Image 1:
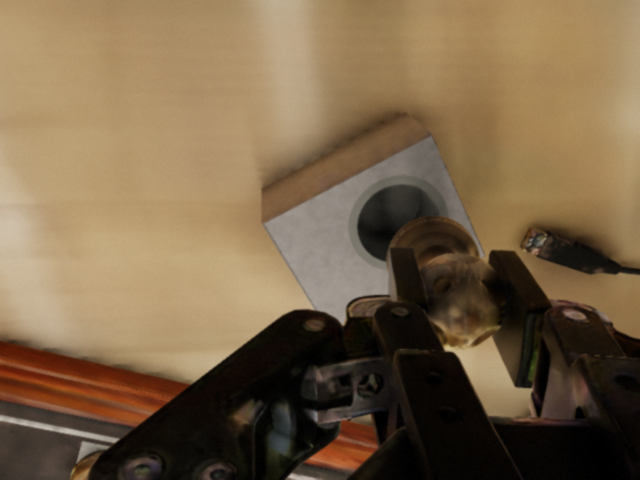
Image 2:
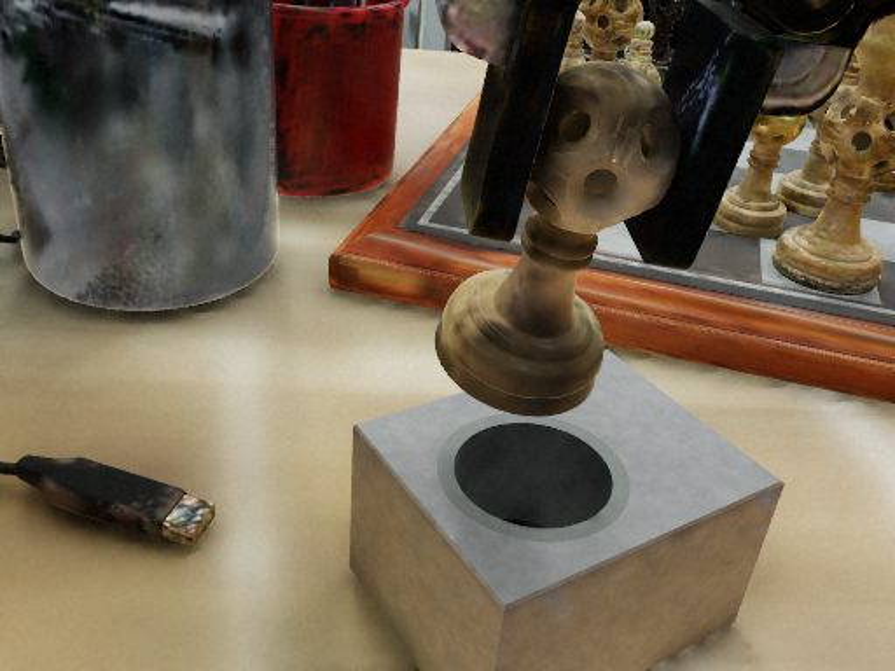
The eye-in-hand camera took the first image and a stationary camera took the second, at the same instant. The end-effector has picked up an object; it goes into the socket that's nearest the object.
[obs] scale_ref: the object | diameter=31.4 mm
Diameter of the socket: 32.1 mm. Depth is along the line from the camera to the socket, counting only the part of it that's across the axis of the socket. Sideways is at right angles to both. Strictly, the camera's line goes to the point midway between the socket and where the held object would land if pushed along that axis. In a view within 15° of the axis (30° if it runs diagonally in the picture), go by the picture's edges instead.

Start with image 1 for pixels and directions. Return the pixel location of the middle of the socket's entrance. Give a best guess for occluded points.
(398, 224)

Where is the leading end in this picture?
(431, 260)

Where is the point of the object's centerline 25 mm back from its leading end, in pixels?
(443, 280)

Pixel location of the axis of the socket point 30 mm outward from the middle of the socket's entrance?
(418, 257)

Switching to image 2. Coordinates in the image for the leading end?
(515, 355)

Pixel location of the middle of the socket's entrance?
(533, 471)

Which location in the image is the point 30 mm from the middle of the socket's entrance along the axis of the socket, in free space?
(553, 346)

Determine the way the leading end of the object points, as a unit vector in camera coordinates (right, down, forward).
[-0.22, 0.72, 0.66]

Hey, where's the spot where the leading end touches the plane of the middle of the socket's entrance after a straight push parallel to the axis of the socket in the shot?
(500, 460)

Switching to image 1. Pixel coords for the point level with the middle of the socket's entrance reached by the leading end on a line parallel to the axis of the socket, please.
(413, 232)

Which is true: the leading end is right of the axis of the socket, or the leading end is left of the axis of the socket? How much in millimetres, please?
3 mm right

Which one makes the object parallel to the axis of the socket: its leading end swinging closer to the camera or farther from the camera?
closer

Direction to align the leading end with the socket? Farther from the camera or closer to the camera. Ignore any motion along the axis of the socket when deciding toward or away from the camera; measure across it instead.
closer

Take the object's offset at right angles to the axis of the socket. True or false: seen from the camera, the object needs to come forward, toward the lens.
True
